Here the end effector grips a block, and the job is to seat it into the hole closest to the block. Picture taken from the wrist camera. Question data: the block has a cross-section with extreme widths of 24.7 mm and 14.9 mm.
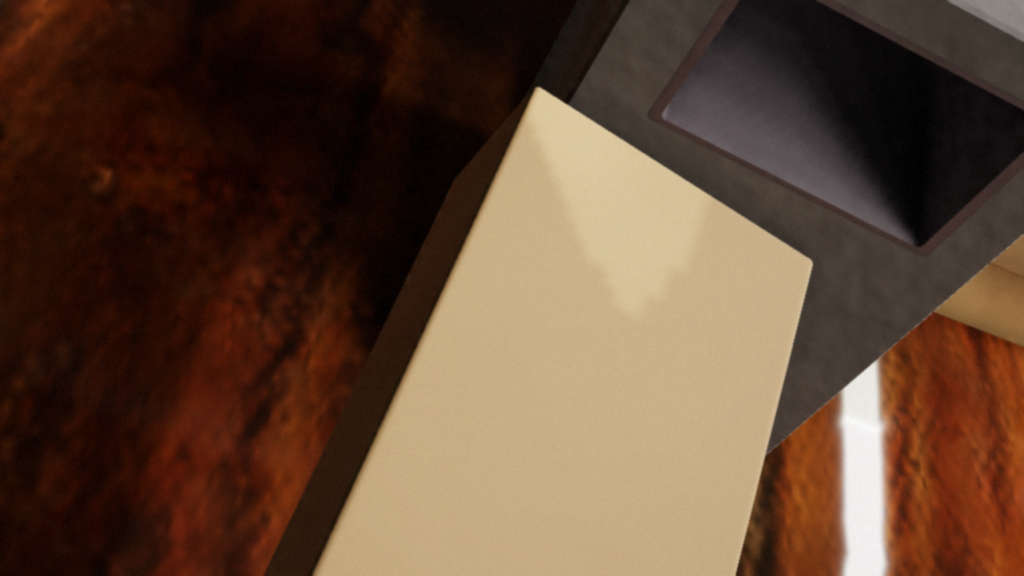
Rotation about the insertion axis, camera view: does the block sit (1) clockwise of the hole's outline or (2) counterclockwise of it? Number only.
1

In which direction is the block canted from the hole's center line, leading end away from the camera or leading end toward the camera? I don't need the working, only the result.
Toward

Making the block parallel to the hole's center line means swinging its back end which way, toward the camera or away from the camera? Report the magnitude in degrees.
Toward, 8°

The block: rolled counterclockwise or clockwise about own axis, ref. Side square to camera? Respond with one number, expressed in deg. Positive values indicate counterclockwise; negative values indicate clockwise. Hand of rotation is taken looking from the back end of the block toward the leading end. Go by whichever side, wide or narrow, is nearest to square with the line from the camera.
-19

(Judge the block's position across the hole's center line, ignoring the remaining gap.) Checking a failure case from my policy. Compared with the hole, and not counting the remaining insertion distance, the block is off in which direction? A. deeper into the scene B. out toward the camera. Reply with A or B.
B

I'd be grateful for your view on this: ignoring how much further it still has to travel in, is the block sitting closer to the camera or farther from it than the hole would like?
closer

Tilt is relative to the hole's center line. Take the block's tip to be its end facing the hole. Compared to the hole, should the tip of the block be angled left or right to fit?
Left.

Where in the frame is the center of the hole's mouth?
(846, 120)

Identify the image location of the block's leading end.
(628, 217)

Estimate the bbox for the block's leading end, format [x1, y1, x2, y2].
[453, 81, 816, 329]

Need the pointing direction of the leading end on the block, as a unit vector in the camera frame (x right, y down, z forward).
[0.33, -0.78, 0.53]

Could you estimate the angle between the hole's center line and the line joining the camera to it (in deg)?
38°

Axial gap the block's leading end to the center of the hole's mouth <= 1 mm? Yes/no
No

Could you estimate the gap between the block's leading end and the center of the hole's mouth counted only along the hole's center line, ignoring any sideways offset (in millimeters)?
17.4 mm

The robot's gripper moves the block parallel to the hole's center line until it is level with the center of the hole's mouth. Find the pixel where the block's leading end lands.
(667, 82)
